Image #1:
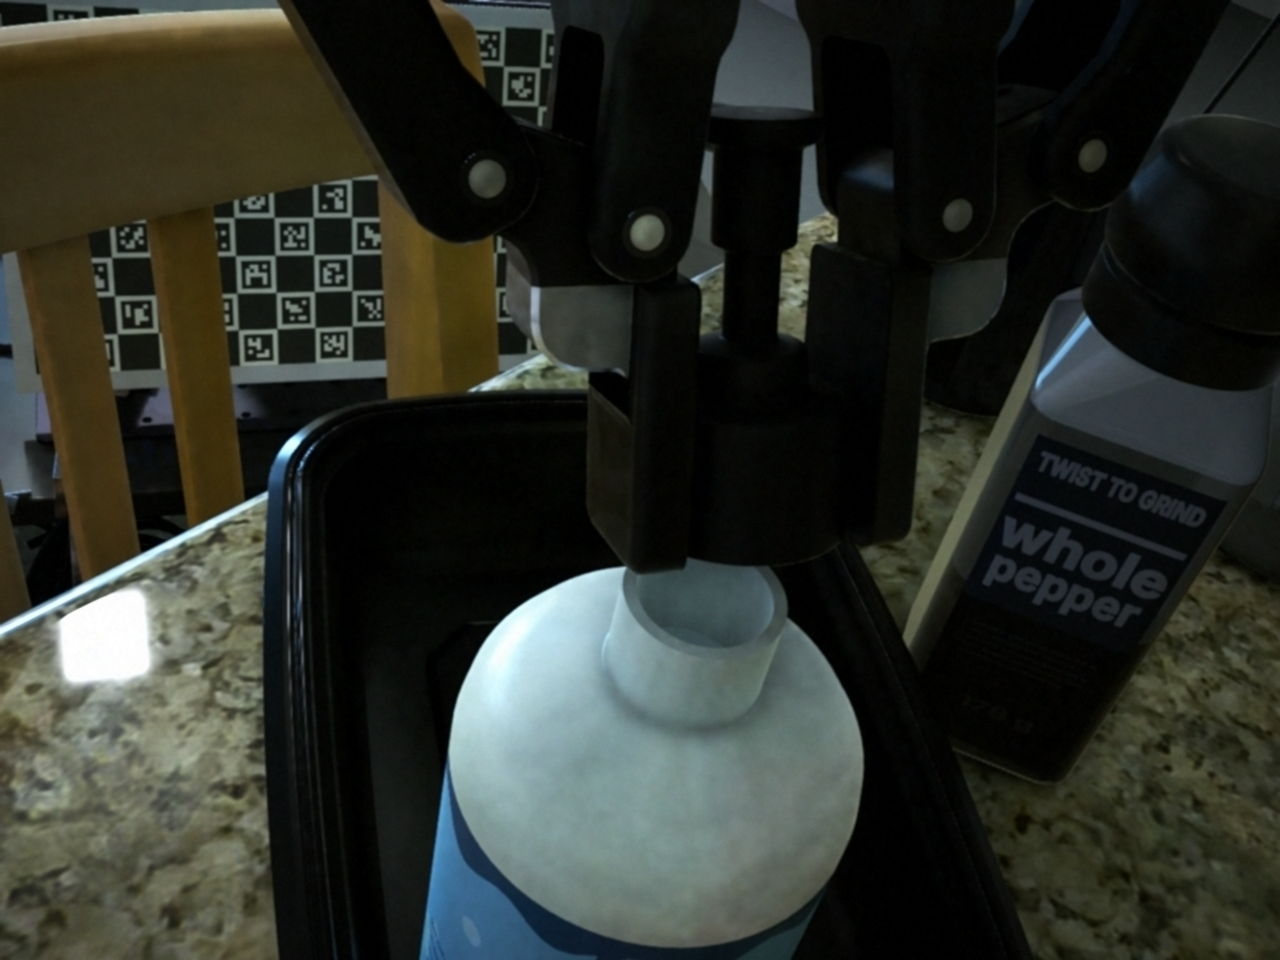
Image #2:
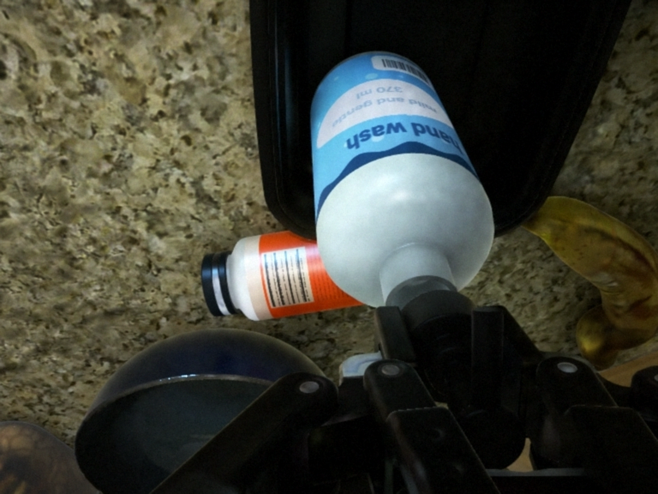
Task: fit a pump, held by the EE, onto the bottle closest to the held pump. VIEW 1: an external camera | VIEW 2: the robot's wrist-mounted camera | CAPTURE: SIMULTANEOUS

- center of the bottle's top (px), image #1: (705,593)
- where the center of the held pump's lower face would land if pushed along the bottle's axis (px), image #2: (430,301)
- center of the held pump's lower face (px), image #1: (742,525)
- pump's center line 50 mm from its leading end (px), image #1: (759,154)
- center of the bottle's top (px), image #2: (422,303)
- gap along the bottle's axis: 12.8 mm
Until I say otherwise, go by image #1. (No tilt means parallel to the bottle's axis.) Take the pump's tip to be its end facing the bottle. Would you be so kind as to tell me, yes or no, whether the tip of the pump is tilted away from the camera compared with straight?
No
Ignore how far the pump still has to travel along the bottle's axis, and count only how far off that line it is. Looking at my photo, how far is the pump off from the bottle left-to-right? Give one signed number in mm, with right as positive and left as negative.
+2.1 mm
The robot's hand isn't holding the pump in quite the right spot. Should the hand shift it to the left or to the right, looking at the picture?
It should shift it to the left.
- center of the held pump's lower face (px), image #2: (438,330)
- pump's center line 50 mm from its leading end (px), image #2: (482,429)
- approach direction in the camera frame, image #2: [-0.05, -0.62, 0.78]
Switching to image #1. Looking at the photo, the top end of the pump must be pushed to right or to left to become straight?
right
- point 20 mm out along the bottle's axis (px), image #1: (736,491)
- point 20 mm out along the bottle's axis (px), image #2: (434,350)
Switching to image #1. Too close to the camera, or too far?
Too far.
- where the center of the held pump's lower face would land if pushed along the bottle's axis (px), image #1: (722,589)
